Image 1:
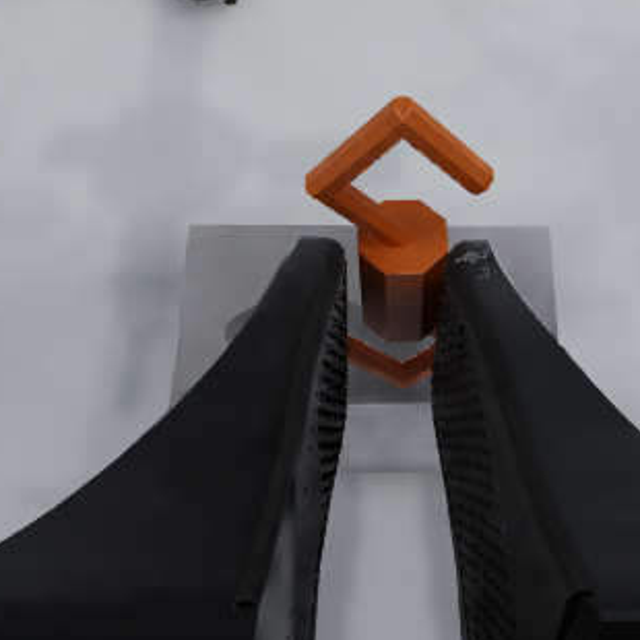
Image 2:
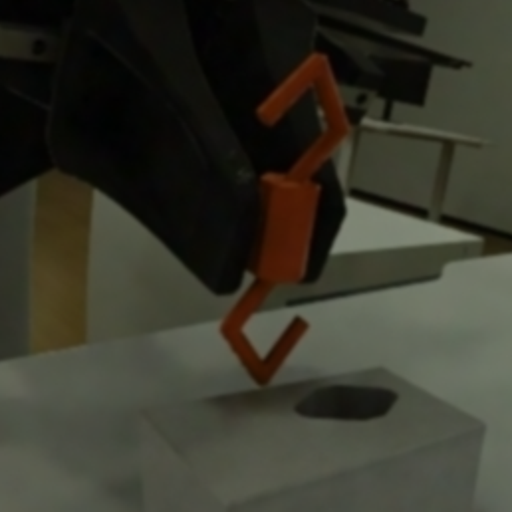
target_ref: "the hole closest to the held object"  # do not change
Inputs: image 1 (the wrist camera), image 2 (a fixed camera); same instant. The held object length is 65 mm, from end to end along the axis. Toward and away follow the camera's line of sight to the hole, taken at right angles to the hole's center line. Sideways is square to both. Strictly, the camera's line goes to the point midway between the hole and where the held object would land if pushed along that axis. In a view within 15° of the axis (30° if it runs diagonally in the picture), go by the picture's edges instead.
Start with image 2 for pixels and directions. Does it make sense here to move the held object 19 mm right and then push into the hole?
No. Swing the held object's top 2.7° to the far side, pivoting on its lower end. Then make that move, and slide it straight in.
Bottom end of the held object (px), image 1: (403, 380)
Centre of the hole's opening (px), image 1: (306, 331)
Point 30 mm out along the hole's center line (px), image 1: (286, 239)
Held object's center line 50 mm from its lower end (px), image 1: (402, 193)
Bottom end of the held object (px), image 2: (261, 384)
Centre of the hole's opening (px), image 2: (348, 402)
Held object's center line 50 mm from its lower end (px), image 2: (300, 135)
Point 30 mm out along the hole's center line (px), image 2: (367, 262)
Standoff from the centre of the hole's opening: 2 mm
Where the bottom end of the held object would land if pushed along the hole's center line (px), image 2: (260, 395)
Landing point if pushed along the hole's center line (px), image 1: (403, 386)
